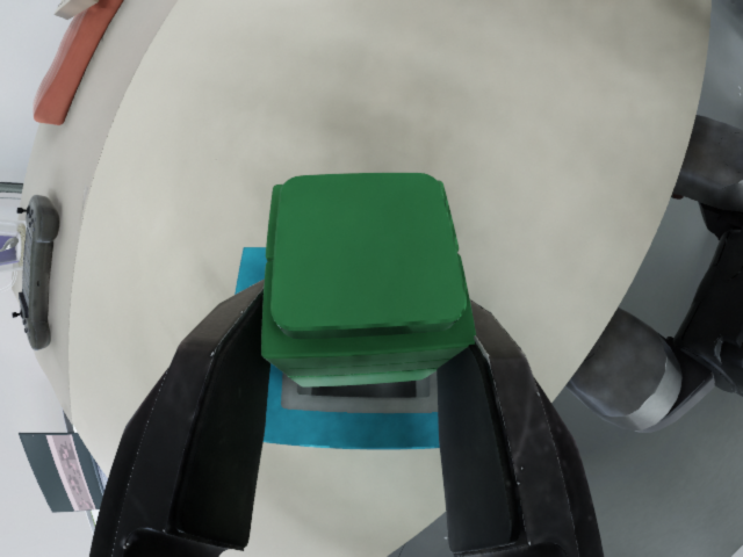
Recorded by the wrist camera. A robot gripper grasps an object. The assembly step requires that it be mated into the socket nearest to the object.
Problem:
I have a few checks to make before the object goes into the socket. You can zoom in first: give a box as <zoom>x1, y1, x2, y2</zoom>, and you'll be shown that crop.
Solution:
<zoom>230, 210, 520, 500</zoom>
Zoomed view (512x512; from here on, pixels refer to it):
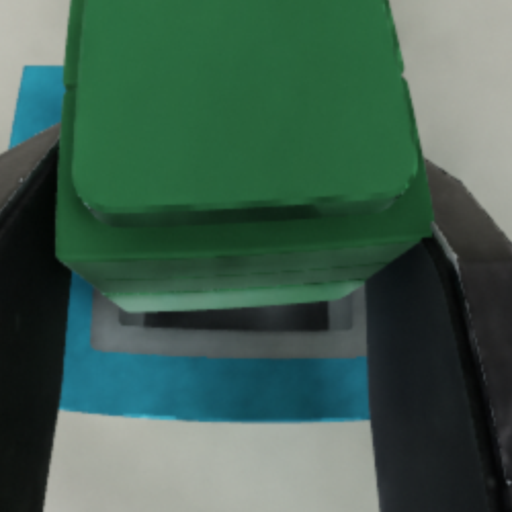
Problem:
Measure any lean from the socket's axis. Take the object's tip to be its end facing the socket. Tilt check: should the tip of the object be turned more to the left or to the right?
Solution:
right
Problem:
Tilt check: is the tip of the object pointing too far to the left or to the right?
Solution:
left
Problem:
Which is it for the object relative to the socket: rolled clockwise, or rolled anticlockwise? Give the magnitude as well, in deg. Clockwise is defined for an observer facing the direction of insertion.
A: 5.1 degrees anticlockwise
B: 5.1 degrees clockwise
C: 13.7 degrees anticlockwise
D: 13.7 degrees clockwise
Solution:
A
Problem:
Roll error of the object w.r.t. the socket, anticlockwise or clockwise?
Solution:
Anticlockwise
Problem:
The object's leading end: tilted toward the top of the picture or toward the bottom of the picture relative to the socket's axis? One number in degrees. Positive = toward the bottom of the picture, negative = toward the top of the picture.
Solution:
2.3
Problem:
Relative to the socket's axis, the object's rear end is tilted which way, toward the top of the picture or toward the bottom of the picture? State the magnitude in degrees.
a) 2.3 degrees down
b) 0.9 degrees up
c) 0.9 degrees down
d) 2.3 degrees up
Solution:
d
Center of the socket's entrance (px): (237, 216)
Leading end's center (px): (227, 203)
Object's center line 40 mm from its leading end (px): (238, 69)
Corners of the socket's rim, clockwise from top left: (134, 109), (346, 114), (354, 330), (117, 325)
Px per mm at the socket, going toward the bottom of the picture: 5.9
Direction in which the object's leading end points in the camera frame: [-0.06, 0.42, 0.91]
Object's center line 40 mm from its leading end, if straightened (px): (219, 85)
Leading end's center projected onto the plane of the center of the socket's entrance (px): (228, 215)
